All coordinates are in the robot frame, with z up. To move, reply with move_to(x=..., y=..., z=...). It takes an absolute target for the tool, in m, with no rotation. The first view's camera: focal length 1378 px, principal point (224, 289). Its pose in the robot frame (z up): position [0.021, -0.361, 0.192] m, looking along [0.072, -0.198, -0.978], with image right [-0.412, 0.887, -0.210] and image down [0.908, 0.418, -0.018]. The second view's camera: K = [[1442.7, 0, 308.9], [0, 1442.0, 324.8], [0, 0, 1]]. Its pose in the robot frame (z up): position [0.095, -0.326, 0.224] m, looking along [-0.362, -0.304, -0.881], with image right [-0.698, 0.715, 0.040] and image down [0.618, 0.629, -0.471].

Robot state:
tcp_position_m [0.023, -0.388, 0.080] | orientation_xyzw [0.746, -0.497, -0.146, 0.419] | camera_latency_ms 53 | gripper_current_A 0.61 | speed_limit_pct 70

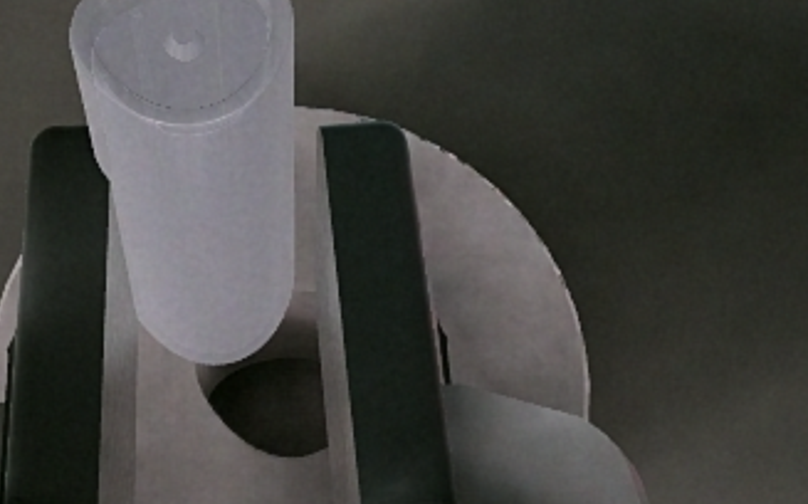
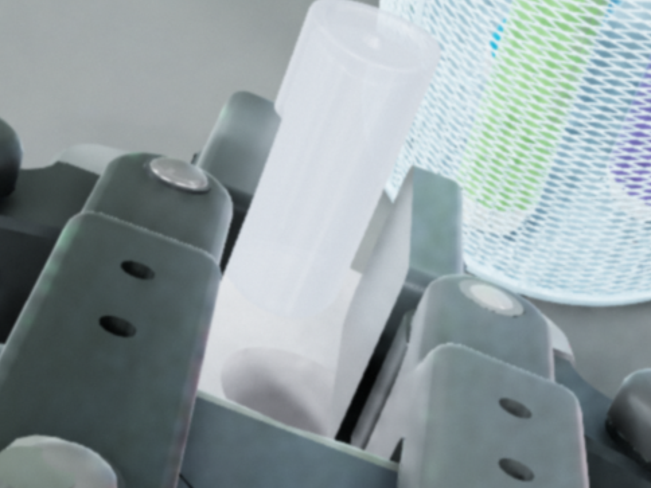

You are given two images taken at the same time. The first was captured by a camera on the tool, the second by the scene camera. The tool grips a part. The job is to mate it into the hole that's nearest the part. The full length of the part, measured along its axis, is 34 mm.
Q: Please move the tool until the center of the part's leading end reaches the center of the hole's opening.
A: move_to(x=0.028, y=-0.381, z=0.065)

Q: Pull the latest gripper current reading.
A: 0.61 A
